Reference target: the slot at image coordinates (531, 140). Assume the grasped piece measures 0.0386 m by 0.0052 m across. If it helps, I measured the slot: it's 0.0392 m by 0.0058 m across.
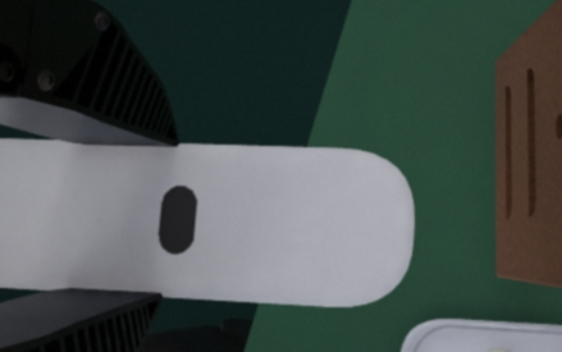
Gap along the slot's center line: 30.9 mm

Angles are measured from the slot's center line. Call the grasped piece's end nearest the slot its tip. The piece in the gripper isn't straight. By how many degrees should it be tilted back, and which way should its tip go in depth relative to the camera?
15°, tip away from the camera
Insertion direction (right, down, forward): [0.99, 0.06, 0.13]

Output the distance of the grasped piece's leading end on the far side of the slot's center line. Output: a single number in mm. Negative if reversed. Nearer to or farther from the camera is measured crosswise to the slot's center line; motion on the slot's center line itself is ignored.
-4.6

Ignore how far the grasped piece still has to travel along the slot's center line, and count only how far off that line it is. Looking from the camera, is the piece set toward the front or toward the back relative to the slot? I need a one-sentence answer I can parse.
It is set toward the front.
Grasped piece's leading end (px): [413, 229]

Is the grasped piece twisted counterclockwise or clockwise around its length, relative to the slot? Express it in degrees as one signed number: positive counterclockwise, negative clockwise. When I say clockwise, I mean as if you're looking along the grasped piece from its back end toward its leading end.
-3

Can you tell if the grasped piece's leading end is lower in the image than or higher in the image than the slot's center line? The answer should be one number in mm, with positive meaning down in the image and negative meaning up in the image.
23.5
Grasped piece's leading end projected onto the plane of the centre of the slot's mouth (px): [535, 233]
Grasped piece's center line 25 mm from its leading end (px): [313, 225]
